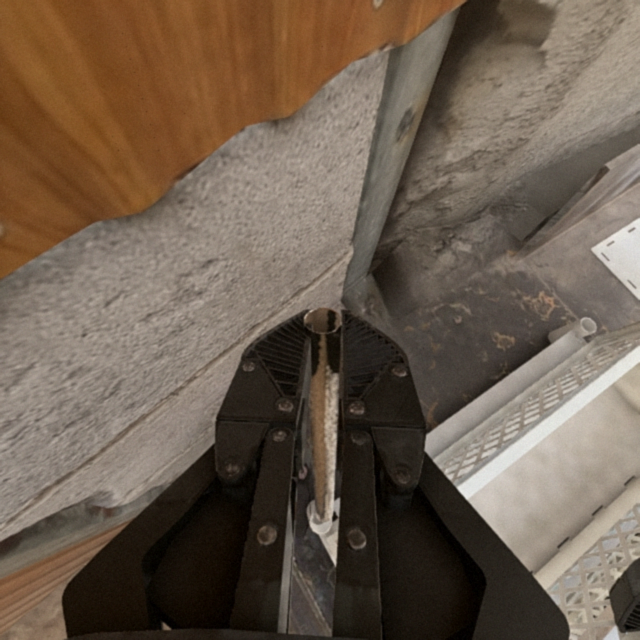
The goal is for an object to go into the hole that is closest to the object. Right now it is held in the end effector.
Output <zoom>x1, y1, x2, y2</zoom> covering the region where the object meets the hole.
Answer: <zoom>260, 480, 360, 580</zoom>
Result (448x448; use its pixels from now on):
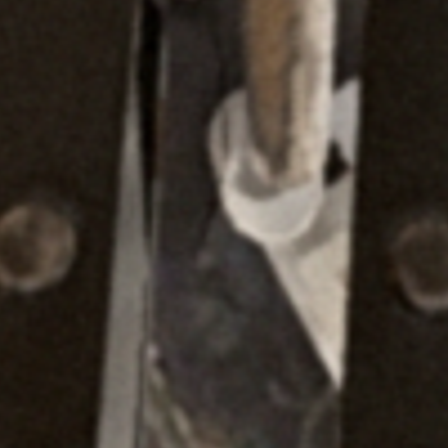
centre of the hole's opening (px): [272, 184]
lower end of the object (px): [287, 144]

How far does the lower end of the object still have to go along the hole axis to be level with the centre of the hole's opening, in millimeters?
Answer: Can't tell exactly when looking along the axis: roughly 0 to 23 mm. A look from the side would help.
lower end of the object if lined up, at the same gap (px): [276, 194]
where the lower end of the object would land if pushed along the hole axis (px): [283, 136]

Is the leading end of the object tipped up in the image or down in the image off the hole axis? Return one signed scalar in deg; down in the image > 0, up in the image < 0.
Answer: 26

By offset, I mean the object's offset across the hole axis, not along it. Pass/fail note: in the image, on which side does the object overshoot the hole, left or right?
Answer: Right

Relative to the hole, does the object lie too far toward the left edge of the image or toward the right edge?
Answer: It lies too far toward the right edge.

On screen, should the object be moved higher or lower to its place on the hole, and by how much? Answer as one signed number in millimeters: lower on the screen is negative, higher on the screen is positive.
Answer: -8.5 mm

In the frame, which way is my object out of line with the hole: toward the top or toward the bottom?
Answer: top

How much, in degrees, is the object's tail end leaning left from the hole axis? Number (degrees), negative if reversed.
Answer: 5

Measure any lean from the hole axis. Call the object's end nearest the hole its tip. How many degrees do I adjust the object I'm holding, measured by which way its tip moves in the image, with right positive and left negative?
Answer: -5°
